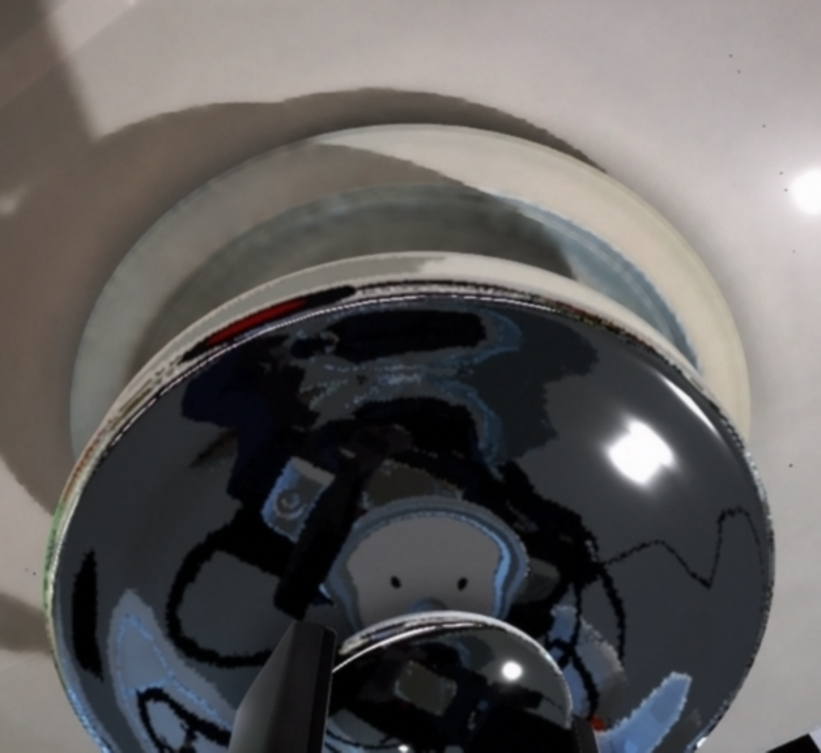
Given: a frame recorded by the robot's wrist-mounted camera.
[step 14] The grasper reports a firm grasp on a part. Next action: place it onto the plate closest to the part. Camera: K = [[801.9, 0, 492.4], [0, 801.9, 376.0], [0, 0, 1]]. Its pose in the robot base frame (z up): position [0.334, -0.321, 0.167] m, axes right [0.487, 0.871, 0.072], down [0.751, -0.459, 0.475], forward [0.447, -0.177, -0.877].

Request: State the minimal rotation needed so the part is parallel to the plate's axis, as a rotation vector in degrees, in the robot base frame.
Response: [5, 4, 0]

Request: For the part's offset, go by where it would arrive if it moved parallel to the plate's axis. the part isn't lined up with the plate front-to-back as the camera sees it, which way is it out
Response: back, away from the camera

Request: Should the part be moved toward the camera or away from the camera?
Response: toward the camera

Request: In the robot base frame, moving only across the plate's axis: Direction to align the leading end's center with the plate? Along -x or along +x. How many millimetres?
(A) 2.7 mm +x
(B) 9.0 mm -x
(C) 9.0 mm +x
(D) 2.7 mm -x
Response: D

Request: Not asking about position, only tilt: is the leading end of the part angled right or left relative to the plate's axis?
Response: left

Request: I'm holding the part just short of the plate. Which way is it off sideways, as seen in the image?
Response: Right.

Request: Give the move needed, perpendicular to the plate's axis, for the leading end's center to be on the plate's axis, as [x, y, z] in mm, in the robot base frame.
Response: [-2.7, 0.2, 0.0]

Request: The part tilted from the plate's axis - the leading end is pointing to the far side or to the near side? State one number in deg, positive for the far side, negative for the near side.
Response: 6

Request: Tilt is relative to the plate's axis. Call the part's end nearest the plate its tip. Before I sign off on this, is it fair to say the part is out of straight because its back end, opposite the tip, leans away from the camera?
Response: No
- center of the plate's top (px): (420, 476)
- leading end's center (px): (426, 576)
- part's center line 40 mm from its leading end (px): (435, 740)
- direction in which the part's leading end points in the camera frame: [-0.11, -0.38, 0.92]
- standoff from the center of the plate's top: 30.2 mm
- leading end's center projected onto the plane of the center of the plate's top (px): (426, 485)
